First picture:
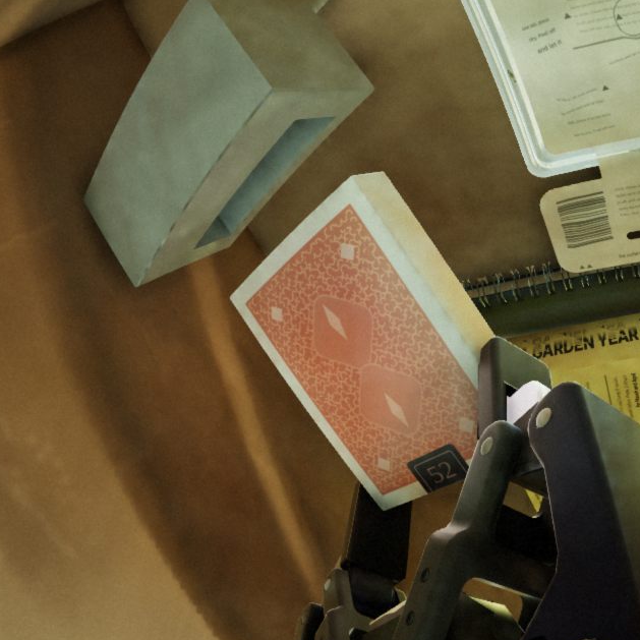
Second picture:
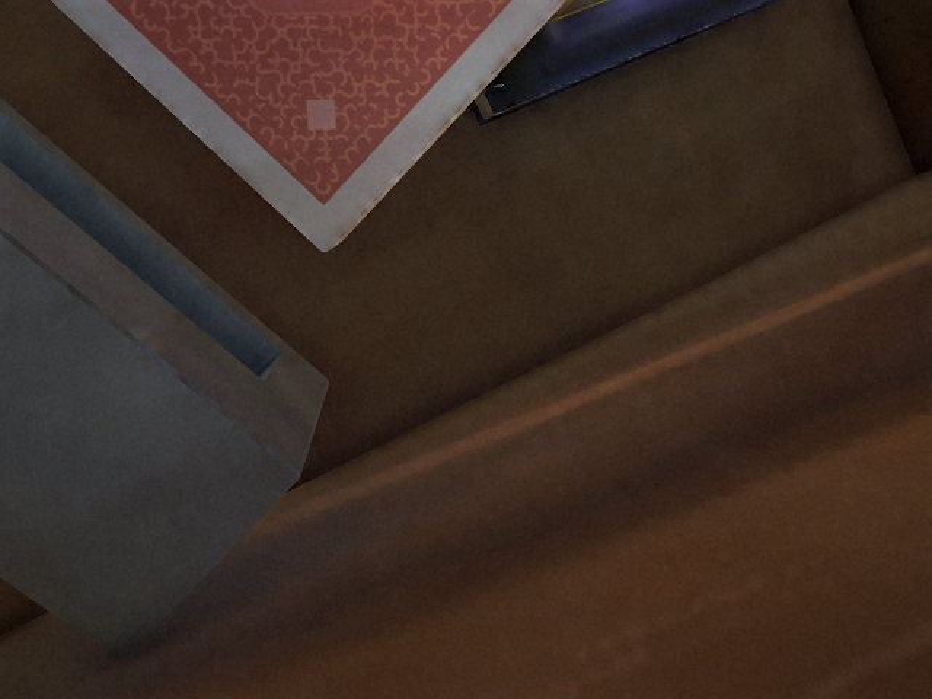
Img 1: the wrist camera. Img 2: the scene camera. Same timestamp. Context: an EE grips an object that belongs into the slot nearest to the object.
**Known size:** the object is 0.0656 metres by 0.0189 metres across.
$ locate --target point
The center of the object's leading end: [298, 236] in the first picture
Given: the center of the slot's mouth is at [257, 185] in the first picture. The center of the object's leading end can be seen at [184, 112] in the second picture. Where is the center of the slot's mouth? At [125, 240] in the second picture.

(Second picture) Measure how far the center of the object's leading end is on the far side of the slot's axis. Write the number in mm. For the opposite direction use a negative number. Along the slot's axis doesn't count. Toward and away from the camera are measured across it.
-3
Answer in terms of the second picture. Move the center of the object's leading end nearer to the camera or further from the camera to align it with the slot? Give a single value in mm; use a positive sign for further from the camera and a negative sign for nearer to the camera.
+3
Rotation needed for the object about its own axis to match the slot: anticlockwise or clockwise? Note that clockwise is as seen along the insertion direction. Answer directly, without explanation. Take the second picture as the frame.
Anticlockwise
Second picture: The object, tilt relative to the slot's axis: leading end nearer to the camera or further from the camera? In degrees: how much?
2° further
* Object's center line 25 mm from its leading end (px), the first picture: [341, 299]
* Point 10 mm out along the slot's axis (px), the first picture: [272, 208]
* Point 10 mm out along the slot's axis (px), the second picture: [161, 199]
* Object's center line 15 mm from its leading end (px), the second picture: [243, 43]
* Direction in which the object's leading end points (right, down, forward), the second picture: [-0.70, 0.70, 0.15]
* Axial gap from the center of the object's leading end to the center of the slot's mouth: 25 mm
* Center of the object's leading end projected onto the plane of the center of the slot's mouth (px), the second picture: [90, 220]
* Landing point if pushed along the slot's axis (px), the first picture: [257, 177]
